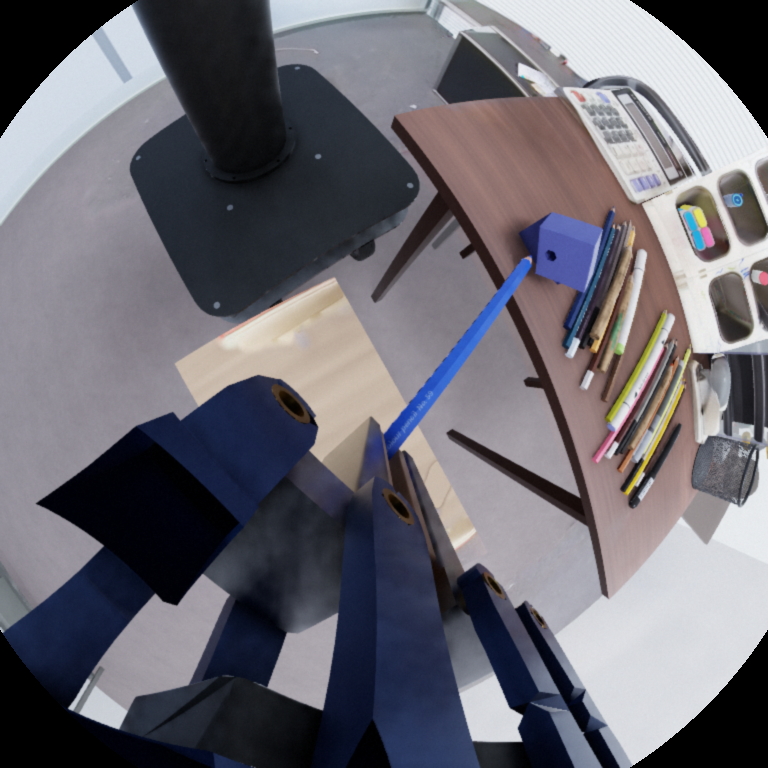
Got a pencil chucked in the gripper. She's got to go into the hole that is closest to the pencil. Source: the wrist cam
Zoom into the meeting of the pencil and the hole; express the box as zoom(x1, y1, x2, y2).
zoom(480, 190, 580, 290)
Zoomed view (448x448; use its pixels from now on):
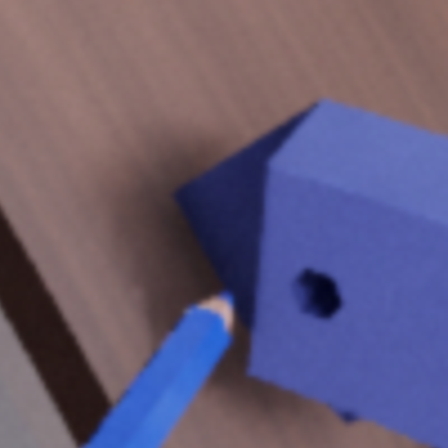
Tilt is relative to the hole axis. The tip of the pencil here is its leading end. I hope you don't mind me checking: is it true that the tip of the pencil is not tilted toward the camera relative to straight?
Yes
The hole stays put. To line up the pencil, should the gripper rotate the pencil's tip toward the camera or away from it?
Rotate the tip 8.5° toward the camera.
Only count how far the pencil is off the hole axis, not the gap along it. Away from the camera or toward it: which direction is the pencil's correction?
Away from the camera.
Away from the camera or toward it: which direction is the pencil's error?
Toward the camera.
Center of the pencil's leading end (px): (228, 297)
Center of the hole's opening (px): (316, 294)
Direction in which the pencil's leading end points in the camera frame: [0.60, -0.66, 0.45]
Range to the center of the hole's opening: 21.6 cm
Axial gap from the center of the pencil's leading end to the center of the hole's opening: 18.3 mm
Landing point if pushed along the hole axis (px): (273, 239)
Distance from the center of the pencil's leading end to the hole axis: 9.9 mm
